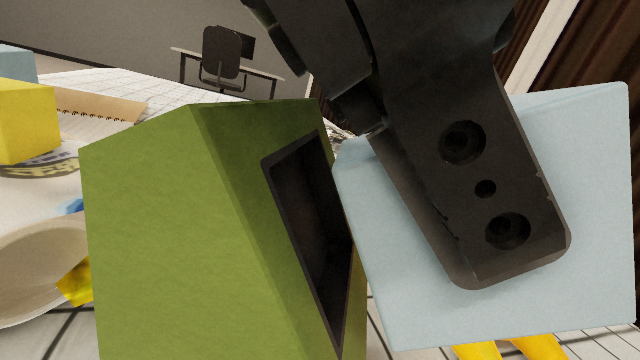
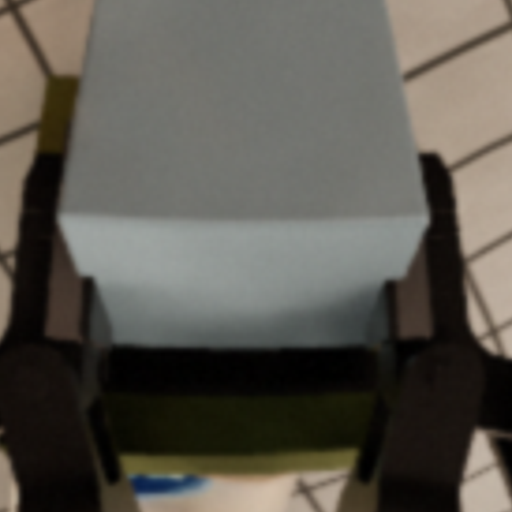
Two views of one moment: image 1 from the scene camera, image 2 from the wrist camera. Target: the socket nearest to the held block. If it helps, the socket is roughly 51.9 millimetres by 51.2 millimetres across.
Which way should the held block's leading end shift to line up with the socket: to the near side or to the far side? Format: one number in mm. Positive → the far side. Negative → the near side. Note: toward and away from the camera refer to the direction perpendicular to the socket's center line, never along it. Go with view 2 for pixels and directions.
-3
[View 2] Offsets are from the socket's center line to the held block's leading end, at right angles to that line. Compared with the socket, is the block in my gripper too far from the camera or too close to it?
It's too far from the camera.
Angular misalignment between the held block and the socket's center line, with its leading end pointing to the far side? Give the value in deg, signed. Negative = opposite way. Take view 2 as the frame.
1.8
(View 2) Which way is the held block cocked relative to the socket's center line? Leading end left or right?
Right
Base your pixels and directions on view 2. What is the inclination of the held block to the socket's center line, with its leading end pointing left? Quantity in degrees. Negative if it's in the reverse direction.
-4.4
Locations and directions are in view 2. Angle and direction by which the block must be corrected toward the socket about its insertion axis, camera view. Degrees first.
1.7° counterclockwise
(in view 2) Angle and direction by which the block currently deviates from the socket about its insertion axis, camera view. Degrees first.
1.7° clockwise
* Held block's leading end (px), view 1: [360, 223]
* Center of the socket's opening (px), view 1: [326, 219]
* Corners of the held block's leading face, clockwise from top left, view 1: [340, 139], [374, 248], [392, 358], [329, 168]
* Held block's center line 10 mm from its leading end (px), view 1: [391, 215]
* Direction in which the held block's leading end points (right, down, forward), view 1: [-0.94, 0.27, 0.20]
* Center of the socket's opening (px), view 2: [232, 271]
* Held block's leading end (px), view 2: [238, 235]
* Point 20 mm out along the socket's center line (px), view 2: [241, 227]
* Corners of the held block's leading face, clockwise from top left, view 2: [124, 133], [349, 131], [375, 345], [104, 348]
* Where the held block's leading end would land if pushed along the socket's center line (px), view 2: [234, 257]
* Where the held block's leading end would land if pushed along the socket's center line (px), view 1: [329, 229]
